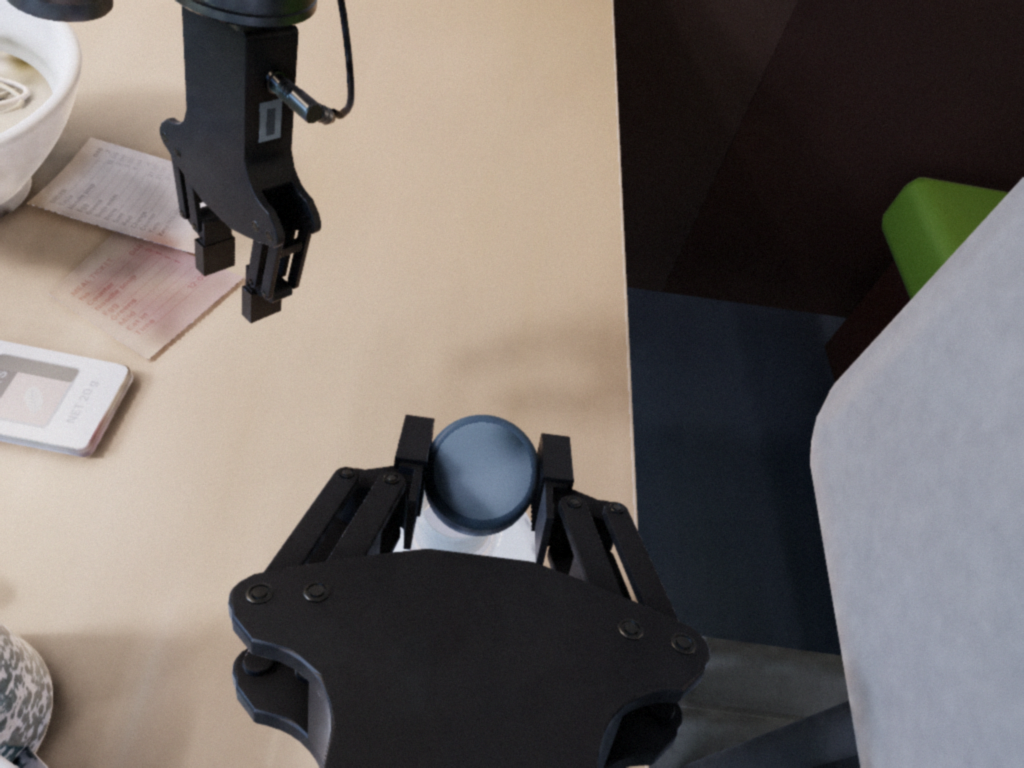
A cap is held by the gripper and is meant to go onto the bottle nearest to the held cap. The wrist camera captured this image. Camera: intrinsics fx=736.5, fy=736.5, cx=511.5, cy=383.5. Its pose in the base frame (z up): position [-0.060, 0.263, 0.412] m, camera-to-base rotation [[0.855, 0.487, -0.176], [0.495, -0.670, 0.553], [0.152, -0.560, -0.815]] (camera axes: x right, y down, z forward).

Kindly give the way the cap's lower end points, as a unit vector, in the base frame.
[-0.11, 0.30, -0.95]

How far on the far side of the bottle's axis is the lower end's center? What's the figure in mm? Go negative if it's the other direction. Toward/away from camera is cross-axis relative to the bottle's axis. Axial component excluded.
-6.1

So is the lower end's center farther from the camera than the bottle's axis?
No

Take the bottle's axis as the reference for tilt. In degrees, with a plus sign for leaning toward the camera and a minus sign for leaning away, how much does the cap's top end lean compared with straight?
+19°

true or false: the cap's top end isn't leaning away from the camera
true

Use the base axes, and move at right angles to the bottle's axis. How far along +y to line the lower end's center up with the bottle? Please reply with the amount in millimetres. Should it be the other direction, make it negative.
4.2

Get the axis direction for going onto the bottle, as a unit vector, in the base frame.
[0.00, 0.00, -1.00]

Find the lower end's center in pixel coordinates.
(479, 480)

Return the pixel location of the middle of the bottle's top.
(458, 504)

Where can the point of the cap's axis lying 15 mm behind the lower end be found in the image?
(482, 471)

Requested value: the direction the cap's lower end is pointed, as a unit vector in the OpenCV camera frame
[-0.09, 0.28, 0.96]

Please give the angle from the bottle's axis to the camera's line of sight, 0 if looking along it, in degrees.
25°

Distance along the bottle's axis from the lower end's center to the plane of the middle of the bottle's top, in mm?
30.7 mm

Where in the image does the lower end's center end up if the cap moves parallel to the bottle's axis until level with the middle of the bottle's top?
(468, 524)
